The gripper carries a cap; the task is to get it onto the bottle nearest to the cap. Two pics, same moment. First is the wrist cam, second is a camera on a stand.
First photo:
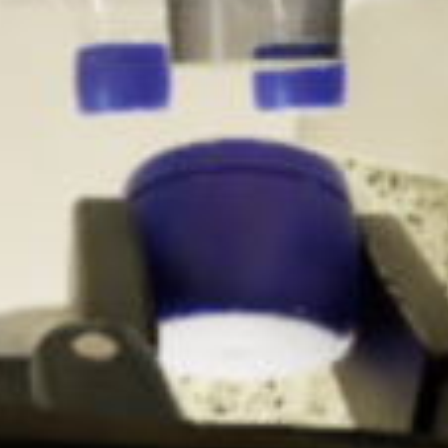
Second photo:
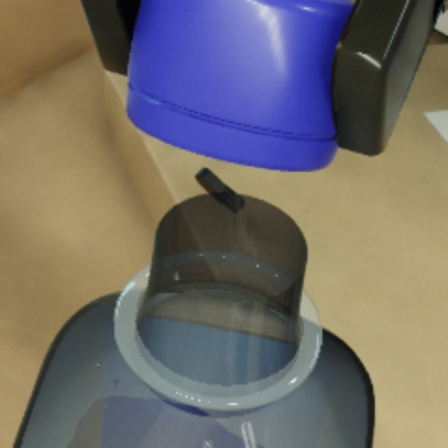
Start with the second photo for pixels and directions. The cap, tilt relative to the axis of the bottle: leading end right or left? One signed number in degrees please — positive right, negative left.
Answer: -3.2
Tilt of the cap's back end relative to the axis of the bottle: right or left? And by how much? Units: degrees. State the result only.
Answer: 3.2 deg right
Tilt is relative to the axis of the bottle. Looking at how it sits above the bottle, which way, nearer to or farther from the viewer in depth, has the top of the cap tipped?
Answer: Away from the viewer
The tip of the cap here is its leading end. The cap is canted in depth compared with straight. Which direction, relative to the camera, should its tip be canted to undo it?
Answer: Away from the camera
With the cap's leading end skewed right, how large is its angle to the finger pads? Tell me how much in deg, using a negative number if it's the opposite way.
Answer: 0.9
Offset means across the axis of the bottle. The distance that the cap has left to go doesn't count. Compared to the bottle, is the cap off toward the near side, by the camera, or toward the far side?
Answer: Toward the far side, 4.3 mm.
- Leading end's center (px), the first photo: x=234, y=188
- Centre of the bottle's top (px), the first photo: x=254, y=66
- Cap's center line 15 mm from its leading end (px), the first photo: x=236, y=296
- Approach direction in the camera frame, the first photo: [-0.02, -1.00, -0.02]
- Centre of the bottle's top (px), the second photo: x=232, y=244
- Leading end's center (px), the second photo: x=230, y=139
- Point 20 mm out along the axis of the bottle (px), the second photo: x=249, y=140
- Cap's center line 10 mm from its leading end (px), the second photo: x=245, y=68
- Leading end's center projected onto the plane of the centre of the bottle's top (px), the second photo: x=219, y=221
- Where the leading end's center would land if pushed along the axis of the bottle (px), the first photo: x=231, y=65
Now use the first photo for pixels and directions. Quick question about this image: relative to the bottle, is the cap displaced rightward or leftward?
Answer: It's displaced leftward.
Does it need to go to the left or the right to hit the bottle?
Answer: right
